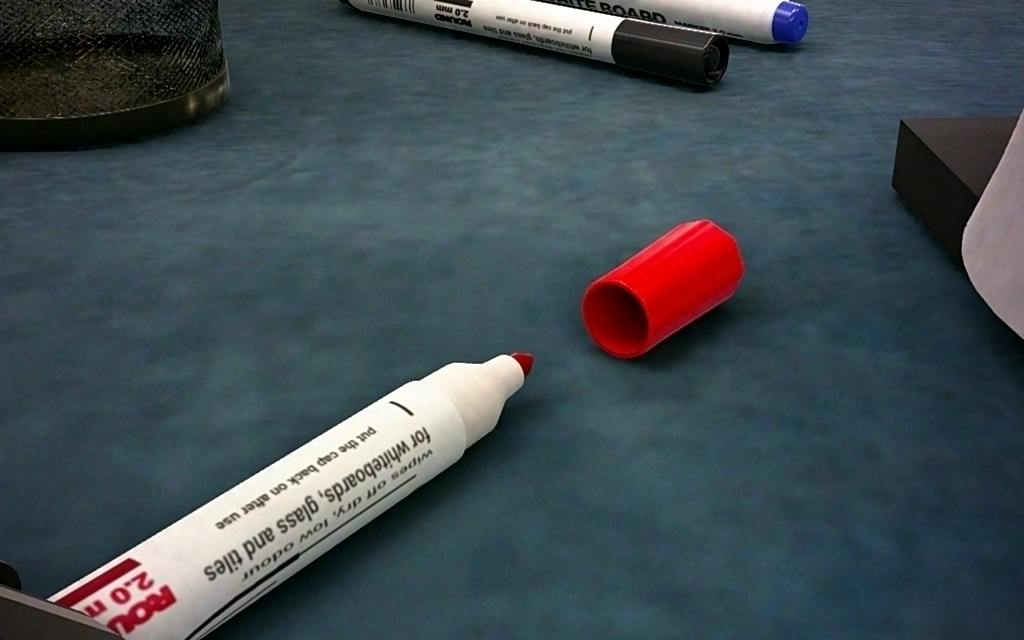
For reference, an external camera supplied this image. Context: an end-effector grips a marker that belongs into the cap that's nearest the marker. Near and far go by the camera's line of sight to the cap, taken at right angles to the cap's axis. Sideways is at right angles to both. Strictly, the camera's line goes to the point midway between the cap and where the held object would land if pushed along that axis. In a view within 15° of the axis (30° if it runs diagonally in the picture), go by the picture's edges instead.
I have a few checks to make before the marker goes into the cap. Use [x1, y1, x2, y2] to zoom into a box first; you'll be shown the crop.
[320, 130, 680, 490]
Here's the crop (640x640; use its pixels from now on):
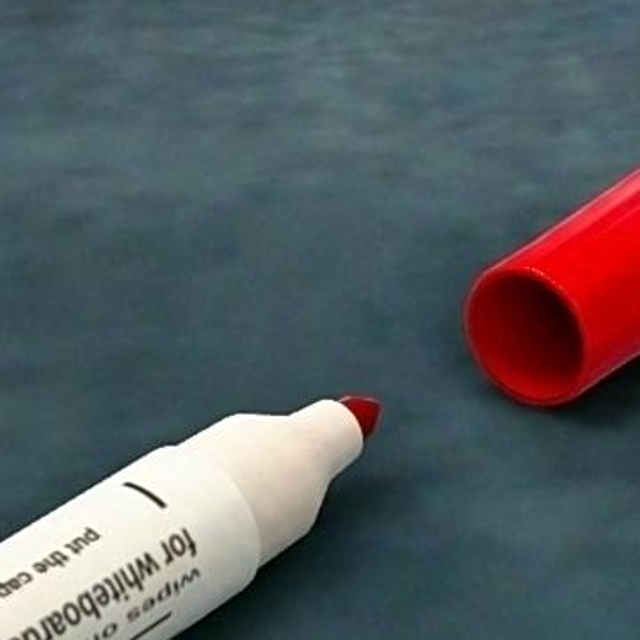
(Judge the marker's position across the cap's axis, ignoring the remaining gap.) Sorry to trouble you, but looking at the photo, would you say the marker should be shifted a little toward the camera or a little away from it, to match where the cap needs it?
toward
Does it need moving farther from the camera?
No.
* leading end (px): [373, 406]
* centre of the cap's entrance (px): [526, 336]
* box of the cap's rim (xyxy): [472, 274, 583, 398]
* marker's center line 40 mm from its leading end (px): [90, 590]
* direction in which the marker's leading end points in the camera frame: [0.60, -0.36, 0.71]
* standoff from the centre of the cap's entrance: 18.5 mm
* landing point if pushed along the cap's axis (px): [482, 336]
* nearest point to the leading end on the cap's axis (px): [418, 408]
